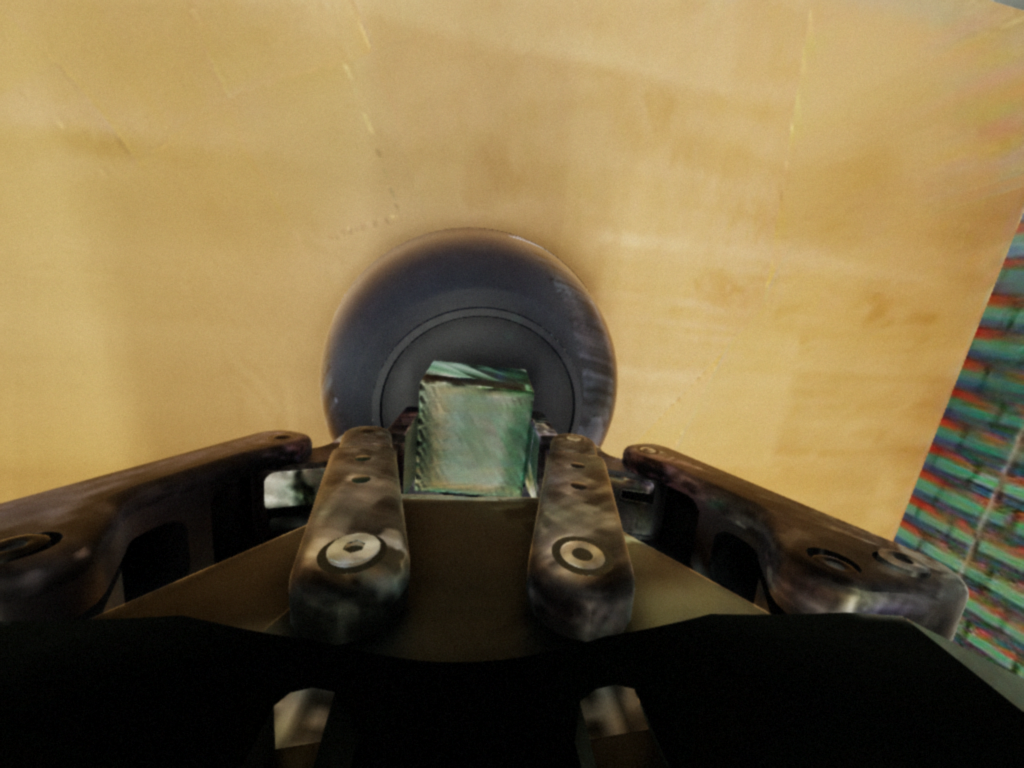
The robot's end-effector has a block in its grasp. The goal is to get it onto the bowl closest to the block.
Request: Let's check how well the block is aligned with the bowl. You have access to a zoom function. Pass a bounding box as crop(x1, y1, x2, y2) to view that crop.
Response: crop(290, 160, 790, 660)
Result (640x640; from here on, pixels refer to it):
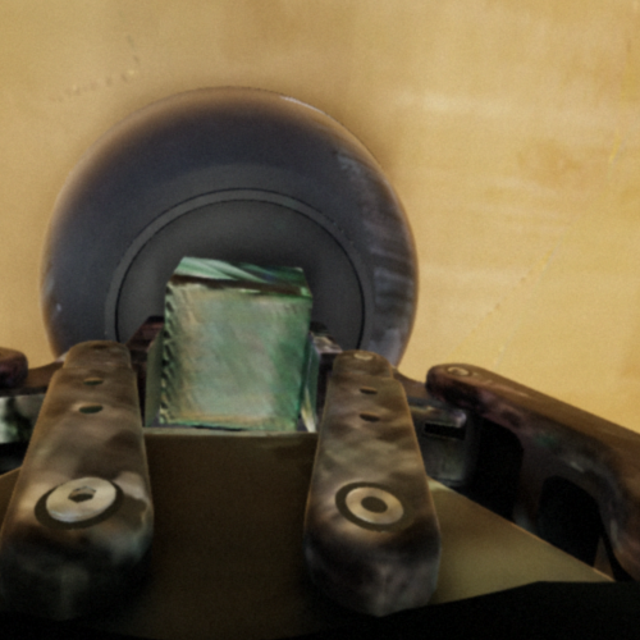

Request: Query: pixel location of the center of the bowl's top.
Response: (247, 321)

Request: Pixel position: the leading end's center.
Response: (239, 322)

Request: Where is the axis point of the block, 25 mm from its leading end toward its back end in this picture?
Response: (236, 354)

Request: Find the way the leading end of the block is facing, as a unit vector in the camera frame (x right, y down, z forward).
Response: [-0.07, -0.27, 0.96]

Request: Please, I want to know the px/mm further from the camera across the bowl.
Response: 2.7

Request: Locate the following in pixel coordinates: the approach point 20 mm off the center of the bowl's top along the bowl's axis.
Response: (253, 343)

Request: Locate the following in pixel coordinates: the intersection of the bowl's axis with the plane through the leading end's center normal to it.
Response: (250, 331)

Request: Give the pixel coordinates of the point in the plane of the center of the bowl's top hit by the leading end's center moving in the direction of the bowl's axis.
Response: (237, 313)

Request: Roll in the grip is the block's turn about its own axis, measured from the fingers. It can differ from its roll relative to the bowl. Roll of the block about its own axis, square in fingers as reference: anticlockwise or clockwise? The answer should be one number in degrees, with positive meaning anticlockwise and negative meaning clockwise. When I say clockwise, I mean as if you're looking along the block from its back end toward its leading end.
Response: -2

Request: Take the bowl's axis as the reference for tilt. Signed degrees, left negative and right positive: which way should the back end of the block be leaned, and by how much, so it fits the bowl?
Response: +5°

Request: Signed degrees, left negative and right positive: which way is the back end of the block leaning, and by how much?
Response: -5°

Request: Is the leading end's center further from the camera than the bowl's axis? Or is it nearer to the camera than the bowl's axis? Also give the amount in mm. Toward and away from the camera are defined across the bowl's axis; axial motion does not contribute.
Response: Nearer, 4 mm

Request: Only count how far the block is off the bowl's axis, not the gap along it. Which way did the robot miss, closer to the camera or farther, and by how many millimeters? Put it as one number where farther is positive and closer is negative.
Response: -4 mm
